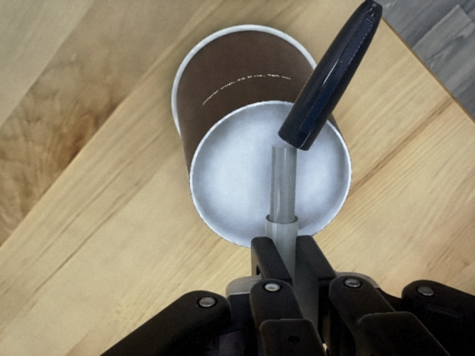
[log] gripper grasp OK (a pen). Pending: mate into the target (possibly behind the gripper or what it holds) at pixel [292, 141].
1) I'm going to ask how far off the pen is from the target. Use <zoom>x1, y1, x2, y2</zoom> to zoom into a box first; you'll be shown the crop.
<zoom>190, 100, 300, 210</zoom>
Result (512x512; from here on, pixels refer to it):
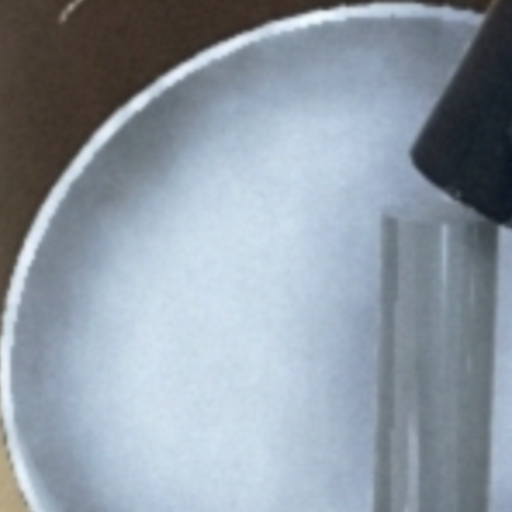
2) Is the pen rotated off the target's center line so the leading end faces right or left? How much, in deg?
28.3° left
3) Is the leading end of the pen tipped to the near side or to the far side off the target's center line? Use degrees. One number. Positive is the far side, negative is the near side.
1.1
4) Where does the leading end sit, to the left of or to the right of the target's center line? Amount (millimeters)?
1.8 mm left
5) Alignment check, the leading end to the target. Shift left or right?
right
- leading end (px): [439, 212]
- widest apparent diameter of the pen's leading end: 120 px
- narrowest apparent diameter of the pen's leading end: 22 px
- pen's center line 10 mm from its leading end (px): [435, 342]
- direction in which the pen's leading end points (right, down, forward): [0.01, -0.97, -0.25]
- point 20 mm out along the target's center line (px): [349, 412]
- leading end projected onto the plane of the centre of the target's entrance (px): [457, 182]
